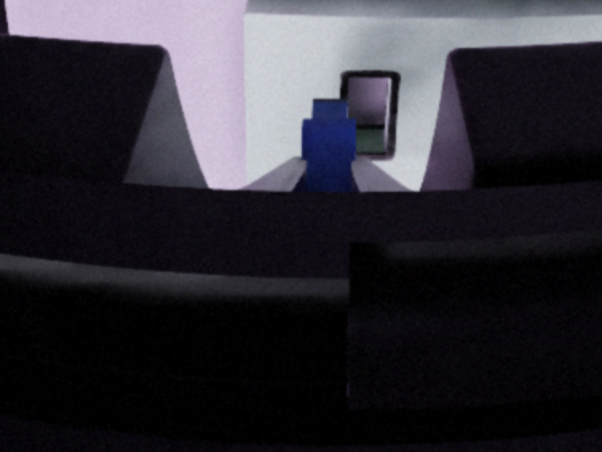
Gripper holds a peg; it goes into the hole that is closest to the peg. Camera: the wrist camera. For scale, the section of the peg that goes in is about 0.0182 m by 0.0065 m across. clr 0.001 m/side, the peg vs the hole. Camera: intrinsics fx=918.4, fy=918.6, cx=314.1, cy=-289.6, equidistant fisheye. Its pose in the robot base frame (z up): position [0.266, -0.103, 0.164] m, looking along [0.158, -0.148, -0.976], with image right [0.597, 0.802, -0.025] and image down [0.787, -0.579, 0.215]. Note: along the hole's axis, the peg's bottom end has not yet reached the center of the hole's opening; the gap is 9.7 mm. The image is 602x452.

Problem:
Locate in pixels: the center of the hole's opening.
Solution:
[367, 117]
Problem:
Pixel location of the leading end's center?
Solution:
[330, 137]
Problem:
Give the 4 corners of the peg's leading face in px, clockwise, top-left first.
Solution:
[312, 98], [347, 98], [348, 174], [314, 174]
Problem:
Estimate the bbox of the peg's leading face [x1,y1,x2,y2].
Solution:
[312, 98, 348, 174]
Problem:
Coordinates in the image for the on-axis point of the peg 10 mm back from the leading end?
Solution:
[329, 168]
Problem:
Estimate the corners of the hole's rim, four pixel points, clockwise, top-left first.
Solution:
[348, 76], [392, 77], [386, 155], [344, 154]
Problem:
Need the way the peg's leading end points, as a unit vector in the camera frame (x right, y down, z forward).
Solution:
[0.03, -0.16, 0.99]
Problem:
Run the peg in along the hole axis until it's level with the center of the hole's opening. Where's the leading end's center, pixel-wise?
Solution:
[331, 107]
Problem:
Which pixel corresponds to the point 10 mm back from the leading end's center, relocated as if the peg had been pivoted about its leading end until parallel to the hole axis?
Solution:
[330, 171]
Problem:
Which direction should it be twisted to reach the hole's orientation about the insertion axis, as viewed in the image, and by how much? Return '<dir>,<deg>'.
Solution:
clockwise,2
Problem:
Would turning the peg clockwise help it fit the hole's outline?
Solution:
Yes.
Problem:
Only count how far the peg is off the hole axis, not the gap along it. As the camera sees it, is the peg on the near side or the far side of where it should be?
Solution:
the near side
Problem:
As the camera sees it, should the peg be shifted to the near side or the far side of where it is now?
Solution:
the far side
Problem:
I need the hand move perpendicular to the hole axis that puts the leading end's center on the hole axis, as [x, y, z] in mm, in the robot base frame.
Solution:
[6.4, 4.3, 0.0]
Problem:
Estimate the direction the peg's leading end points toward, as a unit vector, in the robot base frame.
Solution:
[0.05, -0.03, -1.00]
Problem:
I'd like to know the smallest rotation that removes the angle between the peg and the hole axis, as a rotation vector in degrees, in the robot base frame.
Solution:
[2, 3, 0]
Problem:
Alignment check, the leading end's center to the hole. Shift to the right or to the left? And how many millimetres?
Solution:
7.2 mm right
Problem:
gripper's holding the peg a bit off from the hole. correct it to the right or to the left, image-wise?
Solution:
to the right
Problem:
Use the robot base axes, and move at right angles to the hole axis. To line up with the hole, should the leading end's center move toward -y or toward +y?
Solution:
+y
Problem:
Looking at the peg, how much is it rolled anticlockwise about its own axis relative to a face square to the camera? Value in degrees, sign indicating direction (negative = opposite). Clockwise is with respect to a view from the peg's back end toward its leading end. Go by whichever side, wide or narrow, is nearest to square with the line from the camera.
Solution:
2
